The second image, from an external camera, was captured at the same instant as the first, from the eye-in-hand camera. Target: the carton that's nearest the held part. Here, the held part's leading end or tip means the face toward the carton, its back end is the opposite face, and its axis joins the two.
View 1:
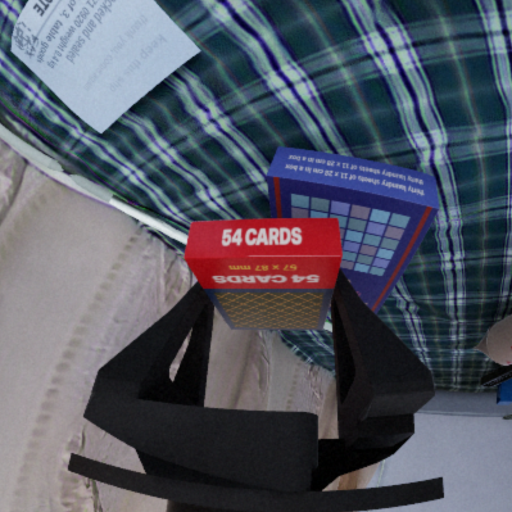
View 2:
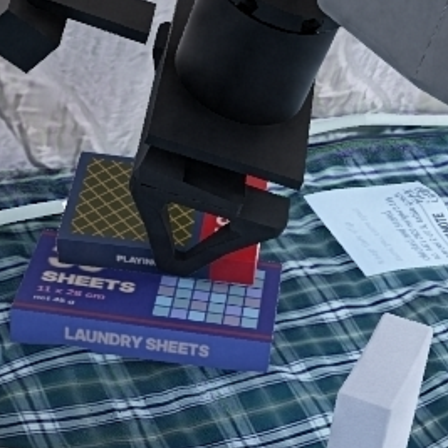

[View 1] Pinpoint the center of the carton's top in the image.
(336, 269)
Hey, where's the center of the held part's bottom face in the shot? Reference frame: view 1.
(271, 271)
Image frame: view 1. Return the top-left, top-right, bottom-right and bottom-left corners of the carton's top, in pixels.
(264, 174), (441, 209), (372, 321), (279, 300)
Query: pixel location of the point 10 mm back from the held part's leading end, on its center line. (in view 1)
(271, 289)
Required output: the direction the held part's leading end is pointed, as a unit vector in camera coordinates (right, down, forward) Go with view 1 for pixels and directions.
[0.05, -0.90, 0.44]
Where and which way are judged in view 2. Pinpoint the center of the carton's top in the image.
(154, 283)
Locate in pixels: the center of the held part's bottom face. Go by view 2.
(166, 230)
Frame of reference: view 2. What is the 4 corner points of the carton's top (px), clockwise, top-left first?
(42, 227), (283, 262), (272, 343), (8, 308)
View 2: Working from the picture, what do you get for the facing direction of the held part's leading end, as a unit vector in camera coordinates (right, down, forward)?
[-0.20, 0.63, 0.75]
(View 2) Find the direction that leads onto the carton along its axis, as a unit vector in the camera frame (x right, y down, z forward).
[-0.22, 0.79, 0.57]
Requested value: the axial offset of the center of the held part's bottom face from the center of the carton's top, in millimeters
9.3
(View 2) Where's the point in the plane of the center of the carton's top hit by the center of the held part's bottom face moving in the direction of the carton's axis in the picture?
(164, 246)
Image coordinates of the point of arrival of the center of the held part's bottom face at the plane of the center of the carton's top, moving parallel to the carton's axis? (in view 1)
(276, 256)
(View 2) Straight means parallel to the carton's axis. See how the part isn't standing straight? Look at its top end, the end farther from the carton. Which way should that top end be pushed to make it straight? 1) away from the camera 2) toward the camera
1
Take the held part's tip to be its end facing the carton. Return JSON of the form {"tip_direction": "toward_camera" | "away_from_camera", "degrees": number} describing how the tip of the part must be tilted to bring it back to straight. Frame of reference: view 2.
{"tip_direction": "toward_camera", "degrees": 13}
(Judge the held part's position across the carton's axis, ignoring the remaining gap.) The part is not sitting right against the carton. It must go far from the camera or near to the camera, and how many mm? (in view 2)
Near to the camera, by 32.2 mm.
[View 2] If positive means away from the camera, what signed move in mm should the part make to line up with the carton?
-32.2 mm
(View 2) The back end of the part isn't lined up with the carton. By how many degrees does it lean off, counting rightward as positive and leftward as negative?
-3°
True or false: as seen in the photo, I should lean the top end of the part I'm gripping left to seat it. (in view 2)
False
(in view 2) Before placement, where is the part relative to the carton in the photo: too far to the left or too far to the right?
It's too far to the right.
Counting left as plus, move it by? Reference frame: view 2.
3.4 mm
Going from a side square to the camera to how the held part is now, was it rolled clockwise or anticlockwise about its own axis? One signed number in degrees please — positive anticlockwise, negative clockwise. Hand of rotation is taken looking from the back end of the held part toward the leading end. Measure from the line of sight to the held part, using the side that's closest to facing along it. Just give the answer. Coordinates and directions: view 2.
-8
